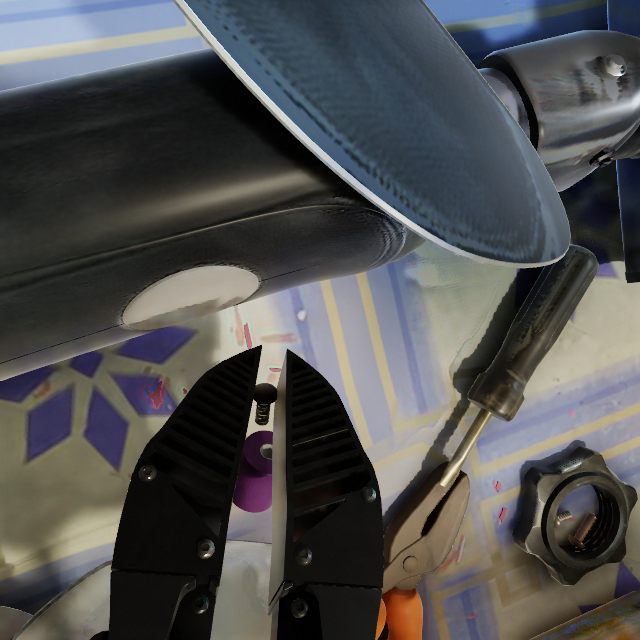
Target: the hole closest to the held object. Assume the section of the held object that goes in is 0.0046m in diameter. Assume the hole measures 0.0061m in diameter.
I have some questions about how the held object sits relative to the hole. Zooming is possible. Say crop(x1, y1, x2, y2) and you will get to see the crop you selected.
crop(190, 380, 300, 490)
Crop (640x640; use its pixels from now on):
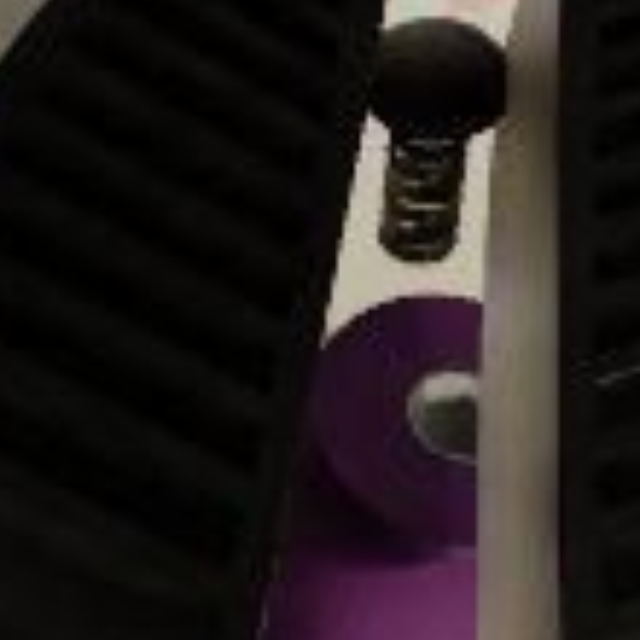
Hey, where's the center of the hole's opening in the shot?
(461, 416)
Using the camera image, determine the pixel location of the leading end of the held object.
(415, 259)
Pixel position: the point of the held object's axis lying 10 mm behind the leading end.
(429, 133)
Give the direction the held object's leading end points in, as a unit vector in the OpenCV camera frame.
[-0.14, 0.81, 0.57]
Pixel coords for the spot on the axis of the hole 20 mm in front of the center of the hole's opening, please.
(558, 198)
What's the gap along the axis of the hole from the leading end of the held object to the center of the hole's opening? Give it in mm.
15.8 mm
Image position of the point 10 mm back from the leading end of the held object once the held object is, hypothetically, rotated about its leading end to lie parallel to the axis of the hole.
(464, 140)
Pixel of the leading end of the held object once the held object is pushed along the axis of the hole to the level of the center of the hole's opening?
(343, 432)
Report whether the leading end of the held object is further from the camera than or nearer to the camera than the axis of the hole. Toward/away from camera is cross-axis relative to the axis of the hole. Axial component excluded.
Nearer
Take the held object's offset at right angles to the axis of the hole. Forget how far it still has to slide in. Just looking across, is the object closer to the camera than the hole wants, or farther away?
closer
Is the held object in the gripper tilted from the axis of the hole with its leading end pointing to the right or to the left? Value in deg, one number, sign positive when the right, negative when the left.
11
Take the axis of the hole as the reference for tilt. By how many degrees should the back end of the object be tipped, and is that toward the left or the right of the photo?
11°, toward the right.
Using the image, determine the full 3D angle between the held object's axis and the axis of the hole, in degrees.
11 degrees
